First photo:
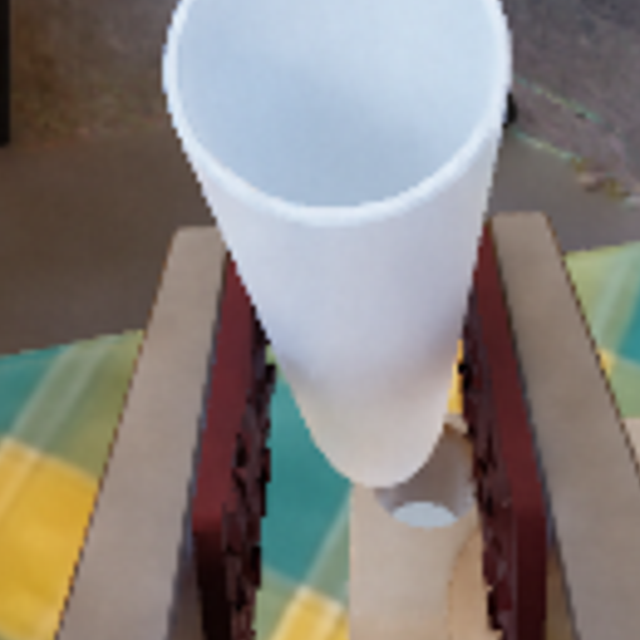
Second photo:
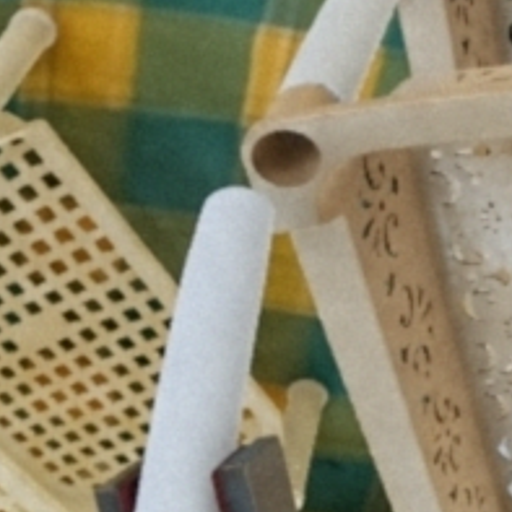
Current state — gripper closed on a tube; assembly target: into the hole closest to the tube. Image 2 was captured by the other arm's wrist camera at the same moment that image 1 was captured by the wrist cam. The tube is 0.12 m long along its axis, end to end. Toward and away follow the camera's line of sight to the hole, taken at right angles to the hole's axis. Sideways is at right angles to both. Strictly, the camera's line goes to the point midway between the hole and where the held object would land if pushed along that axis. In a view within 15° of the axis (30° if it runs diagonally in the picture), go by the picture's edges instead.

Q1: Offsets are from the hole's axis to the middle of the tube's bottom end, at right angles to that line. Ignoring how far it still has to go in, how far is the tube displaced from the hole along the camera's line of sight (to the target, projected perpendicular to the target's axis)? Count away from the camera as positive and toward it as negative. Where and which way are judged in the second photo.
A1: +4.3 mm
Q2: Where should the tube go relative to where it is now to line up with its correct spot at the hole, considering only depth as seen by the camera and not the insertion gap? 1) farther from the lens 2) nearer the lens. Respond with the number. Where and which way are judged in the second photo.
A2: 2
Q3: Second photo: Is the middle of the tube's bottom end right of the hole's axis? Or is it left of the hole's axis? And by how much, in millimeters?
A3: Left, 5.2 mm
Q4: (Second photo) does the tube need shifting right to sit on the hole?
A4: yes
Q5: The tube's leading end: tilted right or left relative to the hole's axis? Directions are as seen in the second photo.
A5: Left
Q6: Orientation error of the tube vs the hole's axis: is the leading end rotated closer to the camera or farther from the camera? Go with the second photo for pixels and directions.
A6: Closer
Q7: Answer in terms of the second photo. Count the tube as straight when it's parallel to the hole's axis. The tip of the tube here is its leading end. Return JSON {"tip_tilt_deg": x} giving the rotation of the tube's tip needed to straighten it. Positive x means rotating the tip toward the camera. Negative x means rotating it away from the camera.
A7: {"tip_tilt_deg": -12}
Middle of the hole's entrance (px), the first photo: (425, 472)
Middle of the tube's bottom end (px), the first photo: (377, 429)
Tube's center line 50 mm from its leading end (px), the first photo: (368, 348)
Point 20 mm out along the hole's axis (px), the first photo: (429, 415)
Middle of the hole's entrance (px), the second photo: (286, 158)
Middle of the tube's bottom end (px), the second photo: (239, 209)
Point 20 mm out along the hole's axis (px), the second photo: (263, 212)
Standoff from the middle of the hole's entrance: 16.2 mm
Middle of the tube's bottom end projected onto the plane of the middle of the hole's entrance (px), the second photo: (258, 165)
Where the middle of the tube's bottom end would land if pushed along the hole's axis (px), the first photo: (378, 474)
